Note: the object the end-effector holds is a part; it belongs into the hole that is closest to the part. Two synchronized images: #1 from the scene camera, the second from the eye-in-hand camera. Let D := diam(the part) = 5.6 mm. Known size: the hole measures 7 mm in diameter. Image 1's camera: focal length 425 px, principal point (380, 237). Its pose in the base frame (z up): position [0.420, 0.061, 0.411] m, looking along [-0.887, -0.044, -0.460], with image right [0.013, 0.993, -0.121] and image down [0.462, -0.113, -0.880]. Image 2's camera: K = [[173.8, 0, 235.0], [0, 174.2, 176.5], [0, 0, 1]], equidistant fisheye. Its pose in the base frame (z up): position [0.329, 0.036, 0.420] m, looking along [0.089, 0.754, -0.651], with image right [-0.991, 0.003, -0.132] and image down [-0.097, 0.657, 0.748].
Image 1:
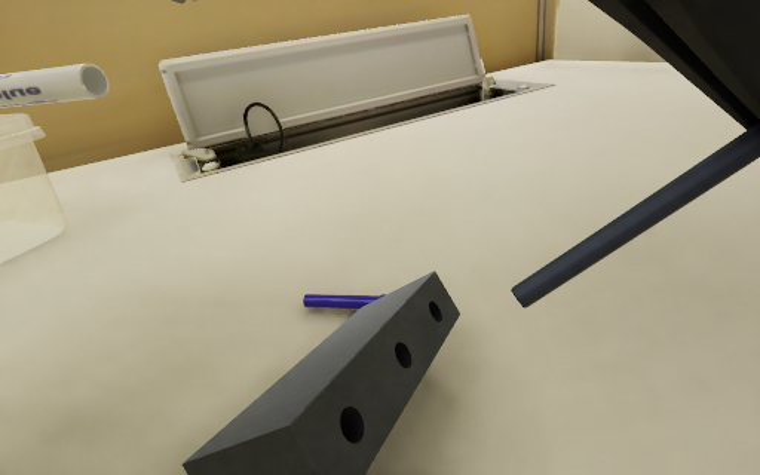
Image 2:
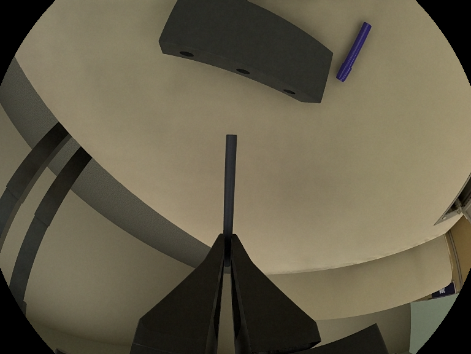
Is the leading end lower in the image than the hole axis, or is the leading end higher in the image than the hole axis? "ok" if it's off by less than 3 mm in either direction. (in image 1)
ok
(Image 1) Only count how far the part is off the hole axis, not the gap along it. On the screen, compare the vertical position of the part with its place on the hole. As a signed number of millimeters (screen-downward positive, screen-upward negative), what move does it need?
+2.1 mm
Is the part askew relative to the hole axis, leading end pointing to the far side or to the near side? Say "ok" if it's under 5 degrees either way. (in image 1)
near side
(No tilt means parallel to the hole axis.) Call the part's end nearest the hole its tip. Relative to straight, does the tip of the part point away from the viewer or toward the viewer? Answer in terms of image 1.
toward
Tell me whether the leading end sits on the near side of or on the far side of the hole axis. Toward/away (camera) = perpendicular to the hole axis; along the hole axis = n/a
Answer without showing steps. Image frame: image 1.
far side
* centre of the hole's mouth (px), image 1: (403, 355)
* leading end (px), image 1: (517, 298)
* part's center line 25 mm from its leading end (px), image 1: (616, 234)
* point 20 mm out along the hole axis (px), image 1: (469, 328)
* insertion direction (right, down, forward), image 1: [-0.76, 0.45, 0.47]
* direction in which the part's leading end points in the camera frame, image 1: [-0.76, 0.59, 0.27]
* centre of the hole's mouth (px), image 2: (243, 71)
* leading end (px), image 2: (231, 134)
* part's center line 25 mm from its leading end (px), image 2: (229, 182)
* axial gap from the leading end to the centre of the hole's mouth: 32.6 mm
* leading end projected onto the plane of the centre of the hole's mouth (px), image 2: (250, 73)
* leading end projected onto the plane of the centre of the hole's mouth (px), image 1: (406, 345)
